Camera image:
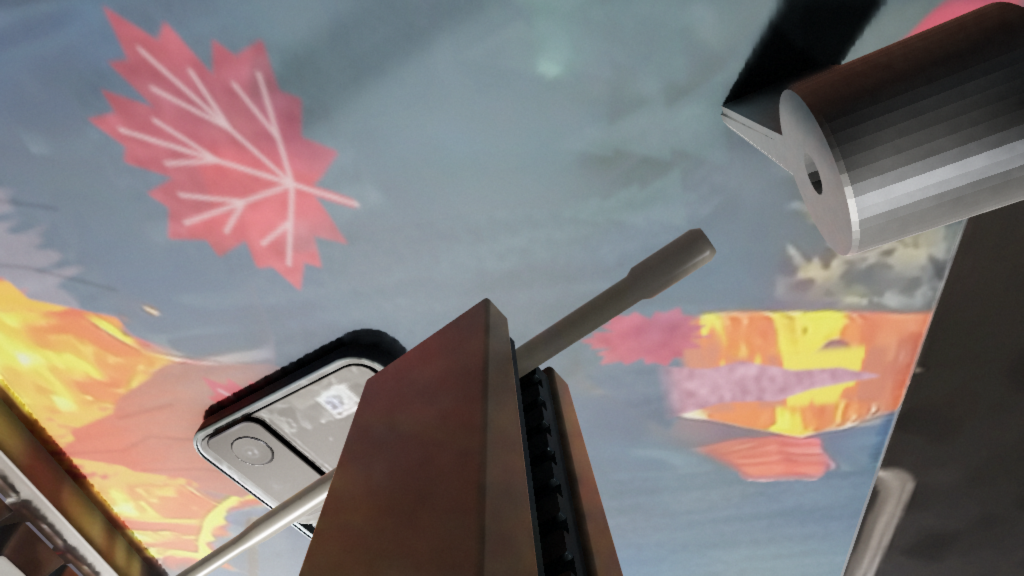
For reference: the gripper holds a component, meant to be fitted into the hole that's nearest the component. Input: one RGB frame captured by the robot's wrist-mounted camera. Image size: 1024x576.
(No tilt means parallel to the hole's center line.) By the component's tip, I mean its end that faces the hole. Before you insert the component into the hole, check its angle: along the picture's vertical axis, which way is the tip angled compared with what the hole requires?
Up
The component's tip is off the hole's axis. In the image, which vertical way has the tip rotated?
Up
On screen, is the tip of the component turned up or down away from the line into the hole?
up
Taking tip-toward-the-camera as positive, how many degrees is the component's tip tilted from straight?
-2 degrees
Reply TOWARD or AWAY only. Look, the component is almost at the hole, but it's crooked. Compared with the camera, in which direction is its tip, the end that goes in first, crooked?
AWAY
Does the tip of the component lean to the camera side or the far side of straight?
It leans to the far side, by 2°.
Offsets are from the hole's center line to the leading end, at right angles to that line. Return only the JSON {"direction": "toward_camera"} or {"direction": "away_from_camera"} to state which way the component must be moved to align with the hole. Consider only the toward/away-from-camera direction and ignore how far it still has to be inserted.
{"direction": "away_from_camera"}
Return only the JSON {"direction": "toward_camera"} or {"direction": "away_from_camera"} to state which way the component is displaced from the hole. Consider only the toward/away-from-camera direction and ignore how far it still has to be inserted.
{"direction": "toward_camera"}
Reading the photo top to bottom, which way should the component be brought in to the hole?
Toward the top
